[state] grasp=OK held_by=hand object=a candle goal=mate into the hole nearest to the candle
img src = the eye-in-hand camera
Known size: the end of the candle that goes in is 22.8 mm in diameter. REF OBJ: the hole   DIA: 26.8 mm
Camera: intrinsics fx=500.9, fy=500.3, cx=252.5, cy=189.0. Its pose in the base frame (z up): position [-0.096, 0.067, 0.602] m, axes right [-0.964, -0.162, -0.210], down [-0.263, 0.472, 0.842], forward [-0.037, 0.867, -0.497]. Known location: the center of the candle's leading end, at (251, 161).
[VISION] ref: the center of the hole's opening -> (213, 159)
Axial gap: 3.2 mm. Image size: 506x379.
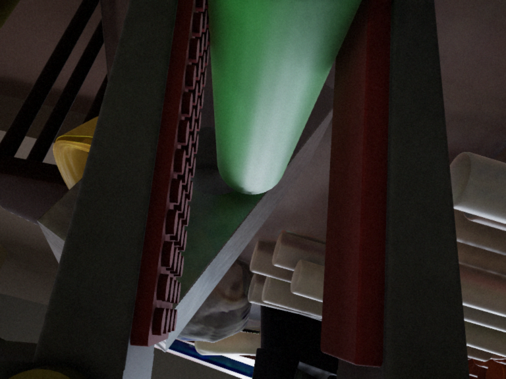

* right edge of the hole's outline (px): (252, 169)
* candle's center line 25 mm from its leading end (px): (255, 138)
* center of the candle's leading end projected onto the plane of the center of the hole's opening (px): (249, 166)
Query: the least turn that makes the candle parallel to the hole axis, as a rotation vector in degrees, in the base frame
[17, 0, -3]
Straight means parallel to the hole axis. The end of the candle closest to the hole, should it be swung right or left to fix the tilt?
It should be swung left.
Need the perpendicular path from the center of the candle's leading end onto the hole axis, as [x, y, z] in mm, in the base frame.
[12.4, 0.0, 1.0]
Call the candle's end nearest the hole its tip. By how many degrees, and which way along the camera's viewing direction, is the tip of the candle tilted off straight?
17° away from the camera
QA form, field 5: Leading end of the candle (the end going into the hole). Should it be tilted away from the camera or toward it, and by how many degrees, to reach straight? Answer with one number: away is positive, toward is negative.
-17°
